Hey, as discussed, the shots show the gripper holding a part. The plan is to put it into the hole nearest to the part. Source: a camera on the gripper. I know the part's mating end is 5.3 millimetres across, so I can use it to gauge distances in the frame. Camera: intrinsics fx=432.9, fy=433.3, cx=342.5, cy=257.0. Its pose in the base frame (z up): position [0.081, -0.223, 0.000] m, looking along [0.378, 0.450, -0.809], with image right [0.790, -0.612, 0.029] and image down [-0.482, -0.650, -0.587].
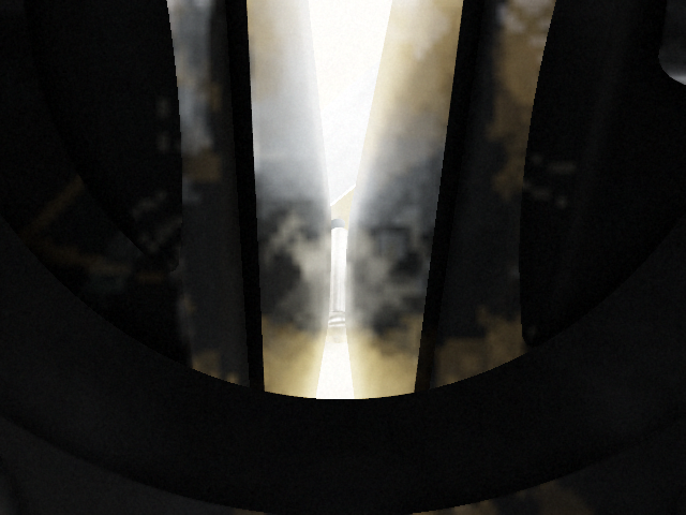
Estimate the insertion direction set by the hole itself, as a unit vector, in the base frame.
[0.21, 0.98, 0.00]
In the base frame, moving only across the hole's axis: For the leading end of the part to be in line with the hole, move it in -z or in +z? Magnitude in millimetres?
+z, 0.1 mm
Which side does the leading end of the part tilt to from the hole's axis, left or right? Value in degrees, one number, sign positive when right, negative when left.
+25
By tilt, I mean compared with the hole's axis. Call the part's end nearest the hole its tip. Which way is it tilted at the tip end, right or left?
right
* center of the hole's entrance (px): (333,228)
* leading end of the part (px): (339,232)
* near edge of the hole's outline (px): (329,221)
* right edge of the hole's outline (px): (344,221)
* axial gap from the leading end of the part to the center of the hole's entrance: 2.0 mm
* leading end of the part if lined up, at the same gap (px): (336,233)
